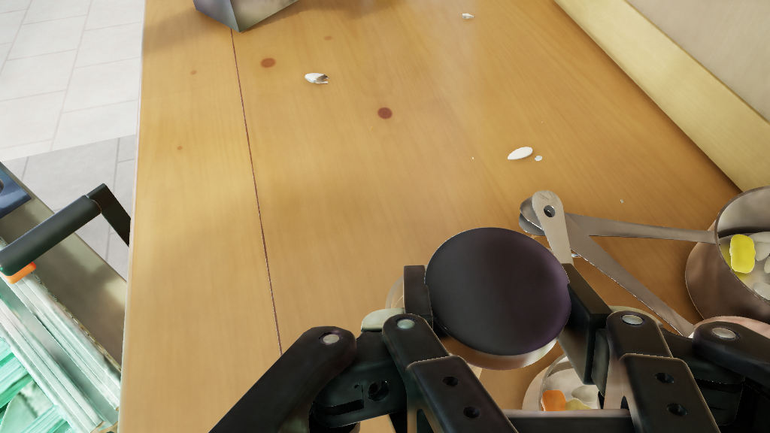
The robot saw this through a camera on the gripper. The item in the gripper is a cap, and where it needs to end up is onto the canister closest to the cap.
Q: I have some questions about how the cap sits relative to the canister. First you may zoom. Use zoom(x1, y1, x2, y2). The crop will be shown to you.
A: zoom(320, 33, 720, 433)
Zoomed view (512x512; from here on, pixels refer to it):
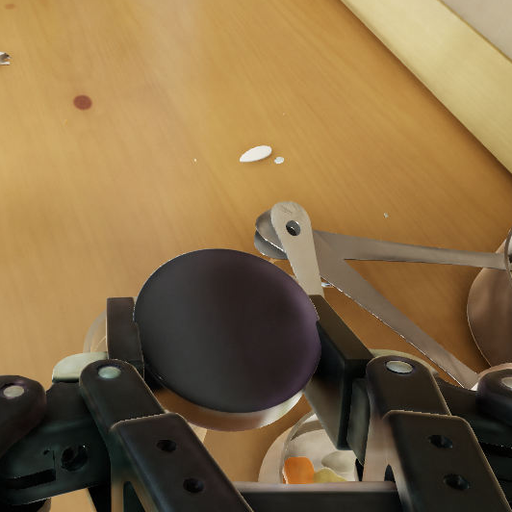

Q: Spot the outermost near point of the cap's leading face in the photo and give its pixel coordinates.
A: (207, 429)

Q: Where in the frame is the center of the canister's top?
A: (150, 352)

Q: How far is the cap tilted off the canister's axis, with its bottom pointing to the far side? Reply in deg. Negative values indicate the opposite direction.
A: 0.6

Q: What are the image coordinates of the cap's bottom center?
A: (219, 345)

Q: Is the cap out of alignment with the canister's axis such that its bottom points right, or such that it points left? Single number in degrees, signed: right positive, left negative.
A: -0.4

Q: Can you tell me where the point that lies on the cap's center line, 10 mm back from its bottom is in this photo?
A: (225, 326)

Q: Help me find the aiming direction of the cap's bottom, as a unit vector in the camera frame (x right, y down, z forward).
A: [0.04, 0.61, 0.79]

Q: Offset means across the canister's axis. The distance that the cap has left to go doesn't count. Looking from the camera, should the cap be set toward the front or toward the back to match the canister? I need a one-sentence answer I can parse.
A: It should be set toward the back.

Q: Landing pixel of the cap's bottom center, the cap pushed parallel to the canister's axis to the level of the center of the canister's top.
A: (210, 378)

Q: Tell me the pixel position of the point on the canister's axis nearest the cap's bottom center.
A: (154, 319)

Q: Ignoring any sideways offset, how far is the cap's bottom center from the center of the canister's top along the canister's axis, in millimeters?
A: 18.3 mm

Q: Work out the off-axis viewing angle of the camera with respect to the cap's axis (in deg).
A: 29.3 degrees
